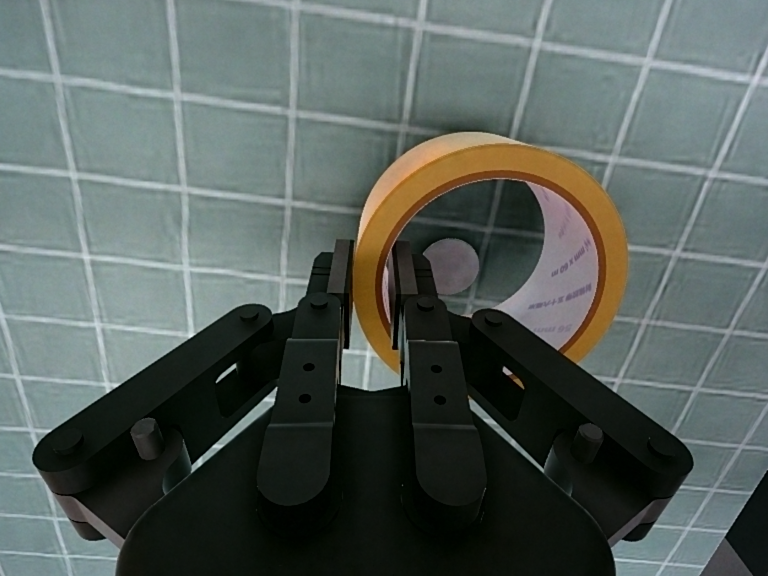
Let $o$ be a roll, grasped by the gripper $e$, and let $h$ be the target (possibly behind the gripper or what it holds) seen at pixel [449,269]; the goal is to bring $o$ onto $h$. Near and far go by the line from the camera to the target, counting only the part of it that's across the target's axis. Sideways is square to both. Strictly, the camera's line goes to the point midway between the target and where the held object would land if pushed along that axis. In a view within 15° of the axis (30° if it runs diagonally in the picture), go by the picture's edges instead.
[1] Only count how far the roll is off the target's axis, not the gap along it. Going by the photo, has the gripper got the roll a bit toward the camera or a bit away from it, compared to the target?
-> A bit toward the camera, 11.9 mm.

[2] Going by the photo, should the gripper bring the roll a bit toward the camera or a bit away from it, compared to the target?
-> A bit away from the camera, 11.9 mm.

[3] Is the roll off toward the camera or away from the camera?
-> toward the camera

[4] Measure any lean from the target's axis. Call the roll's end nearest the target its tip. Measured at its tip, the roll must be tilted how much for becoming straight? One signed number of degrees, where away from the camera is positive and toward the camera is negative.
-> -4°

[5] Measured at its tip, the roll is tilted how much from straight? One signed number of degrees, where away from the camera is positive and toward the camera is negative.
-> +4°

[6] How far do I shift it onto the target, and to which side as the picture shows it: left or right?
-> 10.5 mm to the left
